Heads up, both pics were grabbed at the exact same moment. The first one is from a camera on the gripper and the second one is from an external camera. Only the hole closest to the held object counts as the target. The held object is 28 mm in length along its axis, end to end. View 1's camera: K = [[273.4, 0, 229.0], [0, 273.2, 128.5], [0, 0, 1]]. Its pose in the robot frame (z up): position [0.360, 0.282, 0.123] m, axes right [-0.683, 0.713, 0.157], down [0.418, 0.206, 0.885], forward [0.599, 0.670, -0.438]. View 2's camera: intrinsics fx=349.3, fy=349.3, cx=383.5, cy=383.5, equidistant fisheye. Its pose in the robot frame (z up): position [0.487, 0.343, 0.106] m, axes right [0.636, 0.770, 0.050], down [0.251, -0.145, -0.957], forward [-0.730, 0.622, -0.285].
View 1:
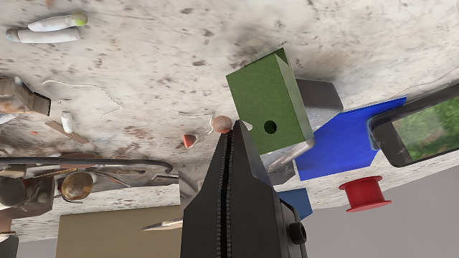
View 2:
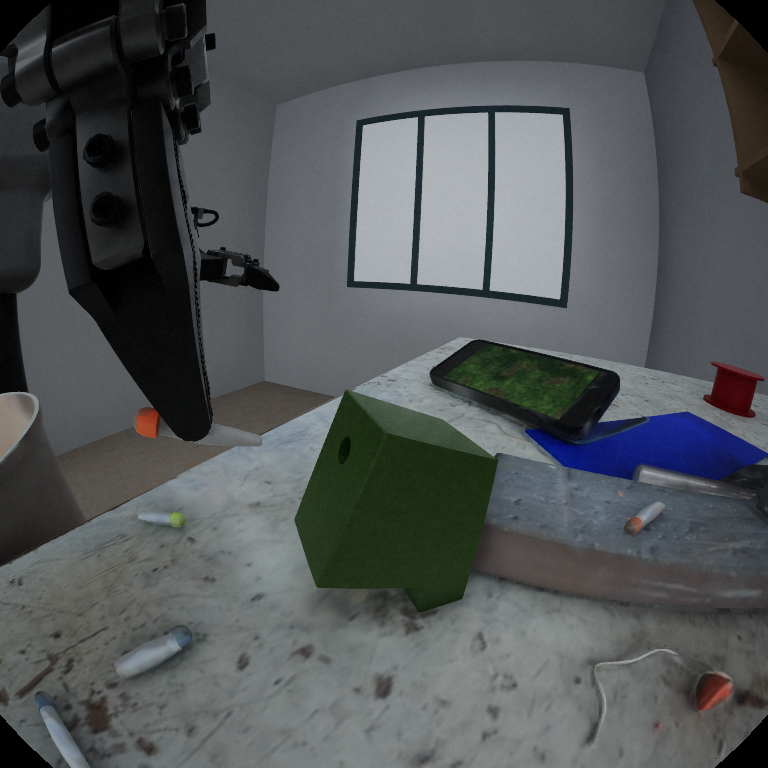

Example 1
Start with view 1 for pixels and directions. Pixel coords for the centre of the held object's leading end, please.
(249, 127)

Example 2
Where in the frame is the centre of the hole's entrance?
(270, 127)

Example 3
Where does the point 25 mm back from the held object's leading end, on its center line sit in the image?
(221, 122)

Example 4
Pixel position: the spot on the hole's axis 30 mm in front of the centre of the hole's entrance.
(249, 129)

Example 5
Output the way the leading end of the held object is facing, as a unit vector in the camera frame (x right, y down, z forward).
[0.45, 0.06, 0.89]

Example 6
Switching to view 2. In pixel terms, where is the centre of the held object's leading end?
(261, 441)

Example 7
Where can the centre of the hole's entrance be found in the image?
(344, 450)

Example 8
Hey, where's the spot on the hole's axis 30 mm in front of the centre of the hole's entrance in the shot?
(219, 418)

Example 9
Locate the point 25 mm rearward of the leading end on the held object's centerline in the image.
(145, 422)

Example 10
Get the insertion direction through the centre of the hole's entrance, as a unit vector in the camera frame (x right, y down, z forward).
[0.83, 0.29, 0.47]

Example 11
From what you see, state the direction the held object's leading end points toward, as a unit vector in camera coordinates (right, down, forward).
[0.87, 0.18, 0.47]

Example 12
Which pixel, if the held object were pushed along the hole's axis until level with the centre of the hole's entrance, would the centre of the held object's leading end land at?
(346, 461)

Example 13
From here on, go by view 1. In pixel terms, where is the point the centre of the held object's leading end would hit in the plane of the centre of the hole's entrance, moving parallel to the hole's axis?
(263, 126)

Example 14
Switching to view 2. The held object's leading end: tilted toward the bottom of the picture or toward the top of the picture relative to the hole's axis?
up

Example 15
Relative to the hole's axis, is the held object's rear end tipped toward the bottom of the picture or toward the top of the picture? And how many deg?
down, 6°

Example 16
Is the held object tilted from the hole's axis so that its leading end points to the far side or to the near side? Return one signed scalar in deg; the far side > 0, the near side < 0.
-2

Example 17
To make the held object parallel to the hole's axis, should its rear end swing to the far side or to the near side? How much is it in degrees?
near side, 2°

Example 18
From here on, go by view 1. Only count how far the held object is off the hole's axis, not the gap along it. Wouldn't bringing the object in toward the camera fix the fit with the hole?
Yes

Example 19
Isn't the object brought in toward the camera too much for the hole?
No

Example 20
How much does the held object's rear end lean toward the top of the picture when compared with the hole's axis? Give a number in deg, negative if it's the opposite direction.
+6

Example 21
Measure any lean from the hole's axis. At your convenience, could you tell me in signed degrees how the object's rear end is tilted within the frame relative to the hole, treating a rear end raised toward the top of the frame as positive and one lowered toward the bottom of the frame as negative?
+6°
